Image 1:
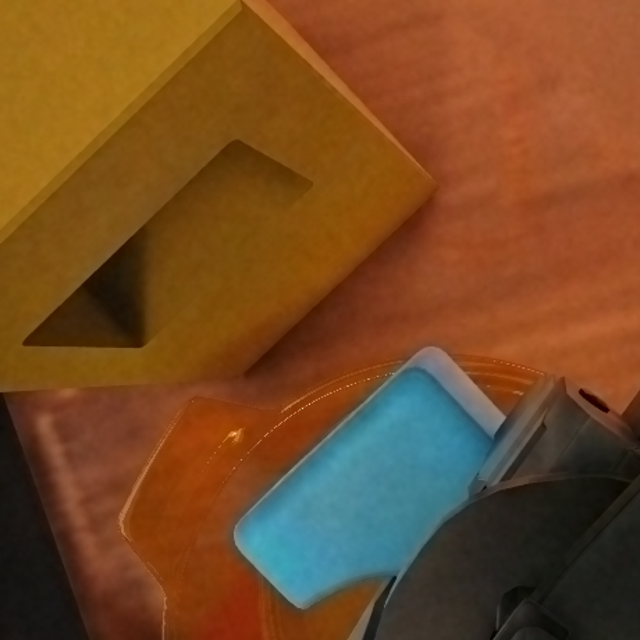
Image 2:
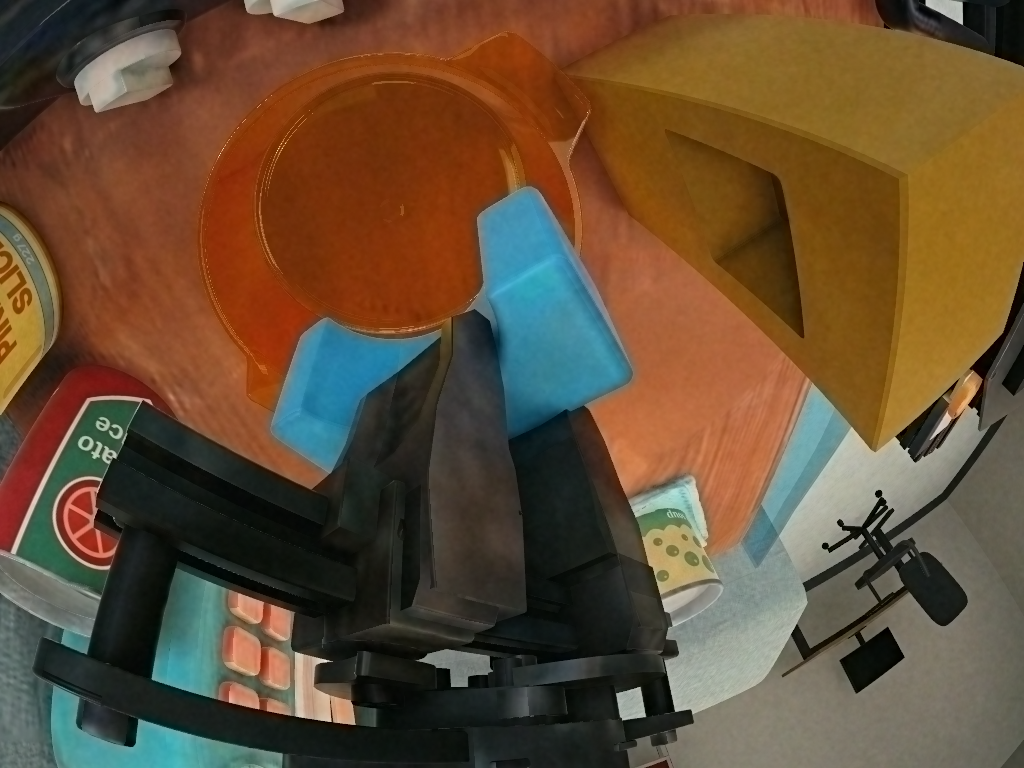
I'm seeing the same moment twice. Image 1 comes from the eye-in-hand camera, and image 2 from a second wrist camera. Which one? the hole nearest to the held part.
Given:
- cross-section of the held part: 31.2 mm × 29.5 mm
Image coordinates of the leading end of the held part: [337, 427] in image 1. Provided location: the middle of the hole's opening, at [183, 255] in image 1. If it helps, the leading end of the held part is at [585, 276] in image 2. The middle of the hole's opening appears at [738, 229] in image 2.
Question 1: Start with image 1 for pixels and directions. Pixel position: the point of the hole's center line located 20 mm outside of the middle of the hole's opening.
[290, 374]
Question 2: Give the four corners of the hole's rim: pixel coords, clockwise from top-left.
[17, 345], [234, 137], [315, 183], [142, 348]
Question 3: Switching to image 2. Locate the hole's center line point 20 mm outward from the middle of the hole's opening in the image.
[647, 286]
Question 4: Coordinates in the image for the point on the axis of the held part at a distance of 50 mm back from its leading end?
[375, 392]
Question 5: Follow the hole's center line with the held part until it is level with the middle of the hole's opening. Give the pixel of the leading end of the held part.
[706, 201]
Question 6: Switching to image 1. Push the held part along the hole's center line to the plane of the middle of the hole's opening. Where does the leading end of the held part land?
[198, 273]
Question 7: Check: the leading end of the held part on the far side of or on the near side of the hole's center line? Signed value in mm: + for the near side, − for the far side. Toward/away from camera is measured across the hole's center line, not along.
-9.4
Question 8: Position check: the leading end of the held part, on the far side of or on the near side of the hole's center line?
far side
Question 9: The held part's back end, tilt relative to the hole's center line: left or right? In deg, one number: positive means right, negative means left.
2
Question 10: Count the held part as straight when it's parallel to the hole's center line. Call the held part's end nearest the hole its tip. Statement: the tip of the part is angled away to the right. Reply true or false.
false
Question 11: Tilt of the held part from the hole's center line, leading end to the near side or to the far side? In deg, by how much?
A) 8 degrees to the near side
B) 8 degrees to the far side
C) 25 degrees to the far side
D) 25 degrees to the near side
A
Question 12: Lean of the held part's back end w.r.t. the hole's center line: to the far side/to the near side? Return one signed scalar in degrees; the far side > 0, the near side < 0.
8
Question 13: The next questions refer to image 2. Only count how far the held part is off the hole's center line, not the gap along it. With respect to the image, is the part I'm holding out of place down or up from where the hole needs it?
up
